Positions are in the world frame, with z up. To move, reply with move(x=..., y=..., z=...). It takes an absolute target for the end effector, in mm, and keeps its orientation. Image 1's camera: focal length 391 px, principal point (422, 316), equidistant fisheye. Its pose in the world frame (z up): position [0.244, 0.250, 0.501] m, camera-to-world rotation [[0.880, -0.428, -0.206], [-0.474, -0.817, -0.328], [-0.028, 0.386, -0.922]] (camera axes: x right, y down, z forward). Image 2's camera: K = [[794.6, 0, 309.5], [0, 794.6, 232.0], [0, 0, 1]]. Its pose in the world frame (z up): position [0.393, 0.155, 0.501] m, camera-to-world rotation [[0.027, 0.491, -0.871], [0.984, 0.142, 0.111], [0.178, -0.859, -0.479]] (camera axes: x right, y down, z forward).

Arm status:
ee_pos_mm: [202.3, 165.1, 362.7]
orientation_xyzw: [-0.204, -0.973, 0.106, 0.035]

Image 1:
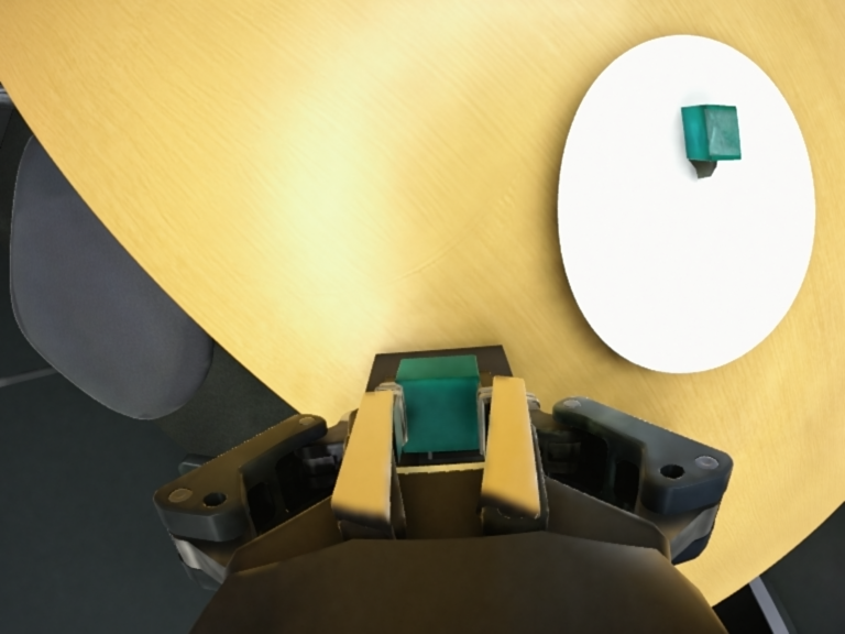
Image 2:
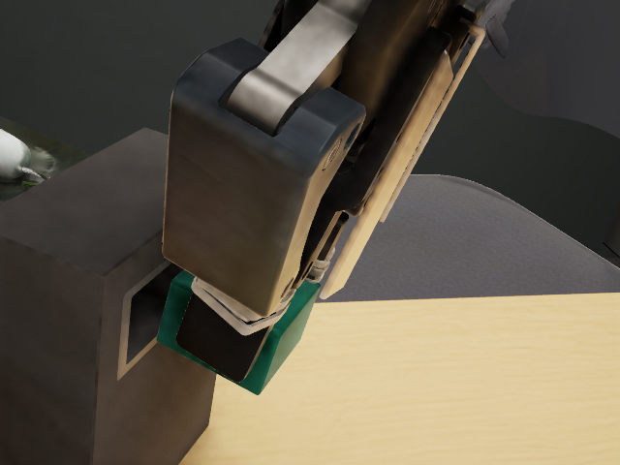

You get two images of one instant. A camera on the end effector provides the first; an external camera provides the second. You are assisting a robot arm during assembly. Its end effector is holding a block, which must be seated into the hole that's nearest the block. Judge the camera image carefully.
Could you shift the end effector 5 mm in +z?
move(x=202.3, y=165.1, z=367.7)
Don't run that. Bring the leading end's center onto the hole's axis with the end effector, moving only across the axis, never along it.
move(x=211.6, y=161.1, z=360.7)
